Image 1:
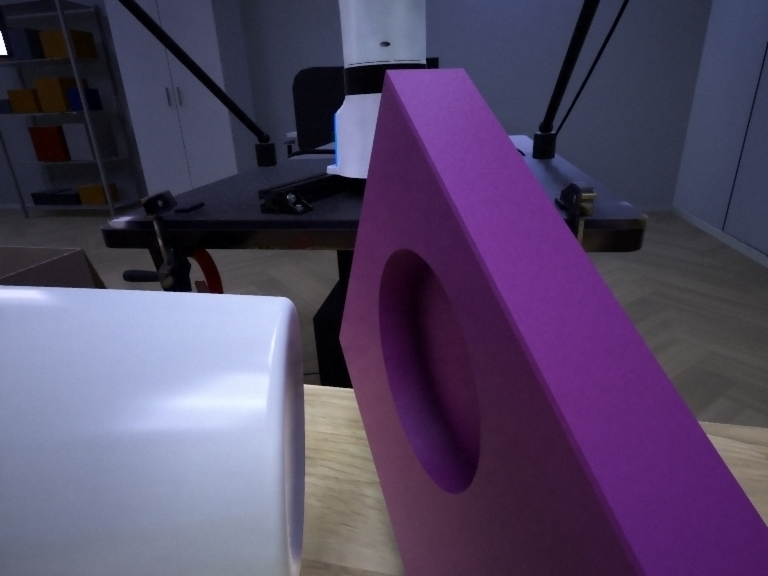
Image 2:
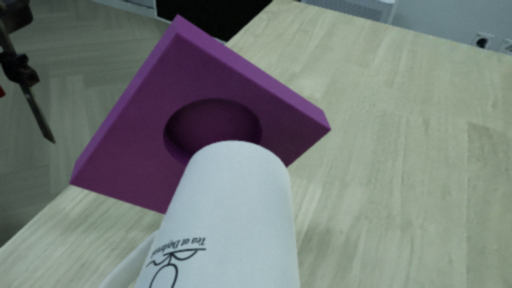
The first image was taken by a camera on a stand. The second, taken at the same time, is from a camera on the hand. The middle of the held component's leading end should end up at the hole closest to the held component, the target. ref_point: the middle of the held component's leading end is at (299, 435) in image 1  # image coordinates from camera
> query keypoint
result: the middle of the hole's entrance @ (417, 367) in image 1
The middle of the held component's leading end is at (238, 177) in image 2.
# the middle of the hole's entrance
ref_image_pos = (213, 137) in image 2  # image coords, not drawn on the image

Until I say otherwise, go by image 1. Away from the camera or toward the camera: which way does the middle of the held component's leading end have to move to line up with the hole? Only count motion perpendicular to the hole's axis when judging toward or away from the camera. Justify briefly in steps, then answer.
Image 1: leading end at (299, 435), hole at (417, 367)
Image 2: leading end at (238, 177), hole at (213, 137)
Let g be the gap along the axis, d the offset away from image 1's camera, and s the offset downward in image 1
s ≈ 10.0 mm
In image 1 it looks 32.5 mm out along the axis: 0.94 g + 0.33 d - 0.01 s = 32.5
In image 2 it looks 14.5 mm across the axis (right is positive): -0.84 d + 0.54 s = 14.5
Solving: g = 38.5 mm, d = -10.8 mm
Final answer: Away

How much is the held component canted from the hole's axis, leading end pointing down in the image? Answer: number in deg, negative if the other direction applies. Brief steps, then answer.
Leading end at (299, 435)
50 mm back along its center line: (85, 447)
If it were straight, that would be at (68, 494)
The difference has a component of 41.1 px up in the image
At about 4.59 px/mm, that's 41.1 / 4.59 = 9.0 mm
Its rear end leans asin(9.0 / 50) = 10° that way, so its leading end points down in the image
Final answer: 10

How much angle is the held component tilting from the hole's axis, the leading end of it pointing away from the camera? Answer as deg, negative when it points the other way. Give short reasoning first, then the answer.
If it were straight, the held component would be seen about 86° from end-on
It's seen about 95° from end-on
Its rear end leans 95 - 86 = 9° away from the camera, so its leading end points toward the camera
Final answer: -9

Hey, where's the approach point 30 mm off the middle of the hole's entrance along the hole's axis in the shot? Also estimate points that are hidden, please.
(319, 390)

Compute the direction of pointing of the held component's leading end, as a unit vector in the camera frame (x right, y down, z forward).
[0.99, -0.03, 0.10]

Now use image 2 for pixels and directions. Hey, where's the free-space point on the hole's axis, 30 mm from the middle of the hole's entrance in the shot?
(216, 168)

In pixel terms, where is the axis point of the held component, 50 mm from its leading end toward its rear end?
(227, 241)

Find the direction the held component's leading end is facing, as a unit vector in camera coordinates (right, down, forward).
[0.09, -0.65, 0.76]

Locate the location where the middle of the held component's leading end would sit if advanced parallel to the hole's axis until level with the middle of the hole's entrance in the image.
(233, 138)

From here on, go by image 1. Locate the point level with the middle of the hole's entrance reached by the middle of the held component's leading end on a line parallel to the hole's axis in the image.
(439, 399)
